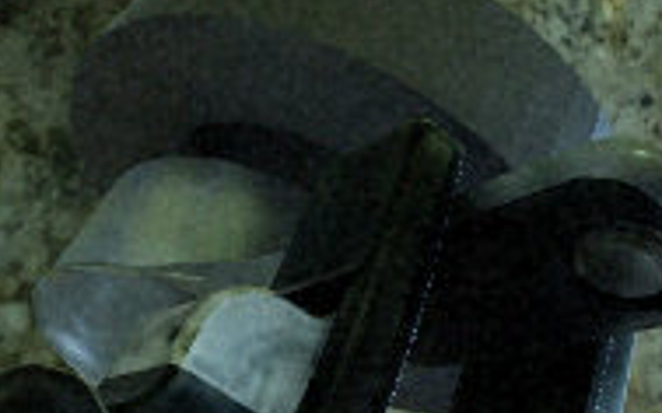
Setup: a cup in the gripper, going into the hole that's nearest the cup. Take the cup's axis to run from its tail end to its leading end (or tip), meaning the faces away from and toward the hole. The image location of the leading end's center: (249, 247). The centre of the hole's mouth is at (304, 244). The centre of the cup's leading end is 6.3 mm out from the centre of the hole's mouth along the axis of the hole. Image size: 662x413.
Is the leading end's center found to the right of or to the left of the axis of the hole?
Left

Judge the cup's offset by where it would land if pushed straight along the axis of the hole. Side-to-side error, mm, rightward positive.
-8 mm

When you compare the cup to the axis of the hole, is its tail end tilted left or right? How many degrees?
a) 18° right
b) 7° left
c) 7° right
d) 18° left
c

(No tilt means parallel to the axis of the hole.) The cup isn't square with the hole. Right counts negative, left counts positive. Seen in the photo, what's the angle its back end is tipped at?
-7°
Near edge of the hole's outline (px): (358, 165)
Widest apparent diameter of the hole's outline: 336 px
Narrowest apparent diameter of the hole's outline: 168 px
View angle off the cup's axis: 62°
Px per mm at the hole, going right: 5.3
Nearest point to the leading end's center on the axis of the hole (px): (289, 270)
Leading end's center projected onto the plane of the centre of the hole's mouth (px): (266, 222)
